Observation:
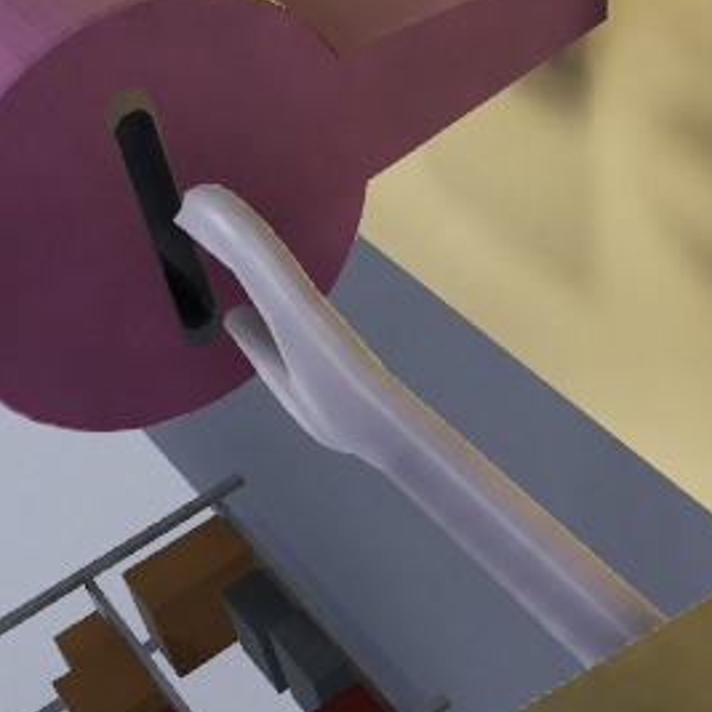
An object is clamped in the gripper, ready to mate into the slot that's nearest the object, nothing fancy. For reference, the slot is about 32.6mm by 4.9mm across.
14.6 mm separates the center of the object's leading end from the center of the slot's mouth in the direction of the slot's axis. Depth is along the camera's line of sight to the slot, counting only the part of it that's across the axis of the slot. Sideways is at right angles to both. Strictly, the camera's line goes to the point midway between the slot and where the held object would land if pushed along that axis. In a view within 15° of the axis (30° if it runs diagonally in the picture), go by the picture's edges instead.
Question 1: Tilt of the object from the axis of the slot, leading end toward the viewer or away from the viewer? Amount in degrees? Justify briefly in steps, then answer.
Leading end at (208, 258)
50 mm back along its center line: (455, 488)
If it were straight, that would be at (479, 507)
The difference has a component of 28.3 px toward the viewer
At about 6.88 px/mm, that's 28.3 / 6.88 = 4.1 mm
Its back end leans asin(4.1 / 50) = 5° that way, so its leading end points away from the viewer
Final answer: away, 5 degrees

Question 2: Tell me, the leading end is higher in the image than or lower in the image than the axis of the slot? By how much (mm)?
higher, 0.3 mm

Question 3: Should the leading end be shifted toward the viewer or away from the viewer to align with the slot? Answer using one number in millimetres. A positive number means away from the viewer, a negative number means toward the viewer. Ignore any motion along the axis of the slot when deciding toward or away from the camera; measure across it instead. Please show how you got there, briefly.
Leading end at (208, 258), slot at (168, 225)
Gap along the axis ≈ 14.6 mm
Pushed straight in, it lands at (148, 203)
Its miss has a component of 29.5 px toward the viewer
Scale that way ≈ 6.71 px/mm
Offset = 29.5 / 6.71 = 4.4 mm
Final answer: 4.4

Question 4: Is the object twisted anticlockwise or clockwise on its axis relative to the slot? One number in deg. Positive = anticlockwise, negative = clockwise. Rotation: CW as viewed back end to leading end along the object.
4

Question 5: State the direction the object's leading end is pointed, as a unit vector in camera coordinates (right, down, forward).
[-0.49, -0.43, 0.76]

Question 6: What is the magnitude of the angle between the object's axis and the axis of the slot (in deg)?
5 degrees
